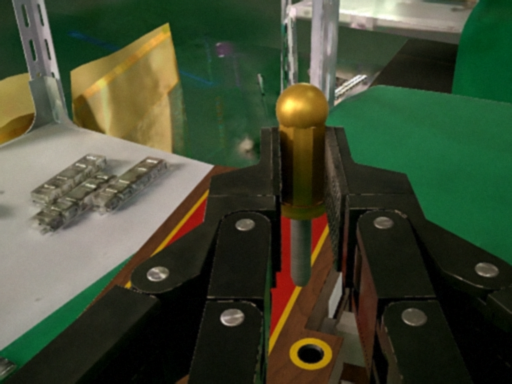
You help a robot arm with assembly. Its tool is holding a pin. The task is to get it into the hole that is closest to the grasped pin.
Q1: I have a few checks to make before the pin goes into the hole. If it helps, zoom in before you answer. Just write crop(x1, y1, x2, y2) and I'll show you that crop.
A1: crop(200, 160, 420, 380)
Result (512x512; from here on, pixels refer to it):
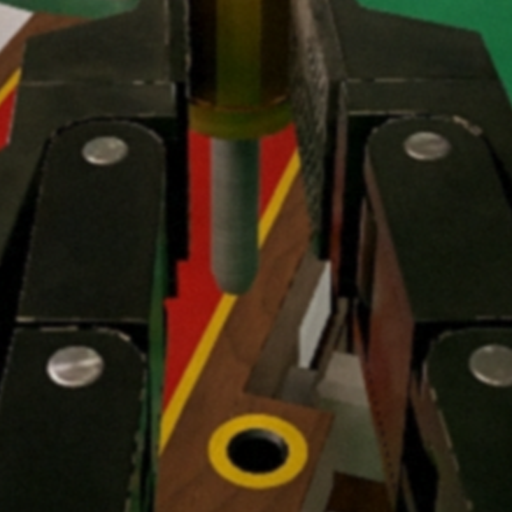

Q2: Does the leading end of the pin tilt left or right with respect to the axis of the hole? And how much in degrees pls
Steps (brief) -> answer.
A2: Leading end at (234, 288)
30 mm back along its center line: (236, 70)
If it were straight, that would be at (230, 87)
The difference has a component of 5.7 px right
At about 8.49 px/mm, that's 5.7 / 8.49 = 0.7 mm
Its back end leans asin(0.7 / 30) = 1° that way, so its leading end points left
=> left, 1°

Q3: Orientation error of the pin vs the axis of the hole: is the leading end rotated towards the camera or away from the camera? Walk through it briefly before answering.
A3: If it were straight, the pin would be seen about 50° from end-on
It's seen about 59° from end-on
Its back end leans 59 - 50 = 9° away from the camera, so its leading end points towards the camera
=> towards

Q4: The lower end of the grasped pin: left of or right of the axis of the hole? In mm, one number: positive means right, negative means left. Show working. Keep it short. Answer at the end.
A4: Leading end at (234, 288), hole at (257, 450)
Gap along the axis ≈ 22.6 mm
Pushed straight in, it lands at (237, 418)
Its miss has a component of 20.1 px left
Scale that way ≈ 7.49 px/mm
Offset = 20.1 / 7.49 = 2.7 mm
=> -2.7

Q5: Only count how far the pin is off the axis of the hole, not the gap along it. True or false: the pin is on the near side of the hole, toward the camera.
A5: False

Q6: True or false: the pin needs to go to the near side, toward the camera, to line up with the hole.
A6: True

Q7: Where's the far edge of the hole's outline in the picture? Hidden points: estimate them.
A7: (257, 429)

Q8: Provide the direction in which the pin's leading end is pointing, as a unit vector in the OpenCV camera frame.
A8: [0.02, 0.92, 0.38]

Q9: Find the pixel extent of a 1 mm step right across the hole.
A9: 7.6
